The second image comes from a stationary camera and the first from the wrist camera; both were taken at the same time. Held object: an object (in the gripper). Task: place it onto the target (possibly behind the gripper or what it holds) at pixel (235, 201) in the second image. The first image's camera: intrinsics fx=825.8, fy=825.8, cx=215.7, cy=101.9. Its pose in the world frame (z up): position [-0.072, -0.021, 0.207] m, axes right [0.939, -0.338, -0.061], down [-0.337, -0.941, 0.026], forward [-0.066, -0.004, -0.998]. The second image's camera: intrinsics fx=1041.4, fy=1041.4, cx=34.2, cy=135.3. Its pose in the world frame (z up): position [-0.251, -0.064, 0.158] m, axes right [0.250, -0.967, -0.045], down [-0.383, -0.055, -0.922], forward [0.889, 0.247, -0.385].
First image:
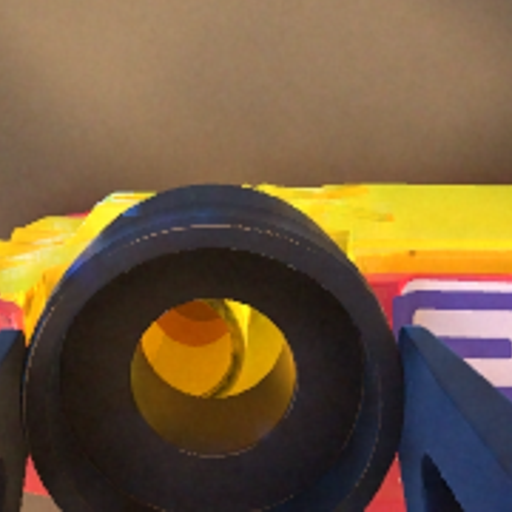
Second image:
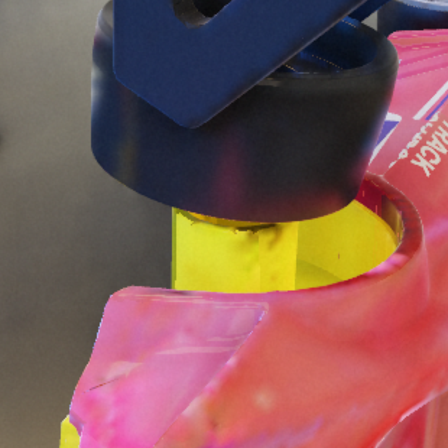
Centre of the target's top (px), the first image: (180, 349)
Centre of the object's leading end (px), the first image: (212, 328)
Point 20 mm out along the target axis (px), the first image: (163, 400)
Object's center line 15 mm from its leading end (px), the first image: (212, 376)
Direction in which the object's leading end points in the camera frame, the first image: [-0.01, -0.15, 0.99]
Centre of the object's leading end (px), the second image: (222, 160)
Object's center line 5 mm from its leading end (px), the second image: (227, 132)
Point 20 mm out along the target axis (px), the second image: (238, 85)
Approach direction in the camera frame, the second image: [0.05, 0.92, 0.38]
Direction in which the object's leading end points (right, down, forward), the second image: [-0.09, 0.91, 0.40]
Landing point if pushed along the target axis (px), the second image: (222, 183)
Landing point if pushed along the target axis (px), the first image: (214, 320)
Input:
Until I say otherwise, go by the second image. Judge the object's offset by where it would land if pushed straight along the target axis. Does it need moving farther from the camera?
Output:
No.
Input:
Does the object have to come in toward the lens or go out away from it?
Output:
in
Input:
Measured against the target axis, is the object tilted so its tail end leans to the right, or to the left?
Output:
Right
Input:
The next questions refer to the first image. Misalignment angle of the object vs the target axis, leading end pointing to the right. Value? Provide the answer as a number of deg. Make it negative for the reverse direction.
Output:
-5
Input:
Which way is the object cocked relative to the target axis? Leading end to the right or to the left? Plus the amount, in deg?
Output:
Left, 5°
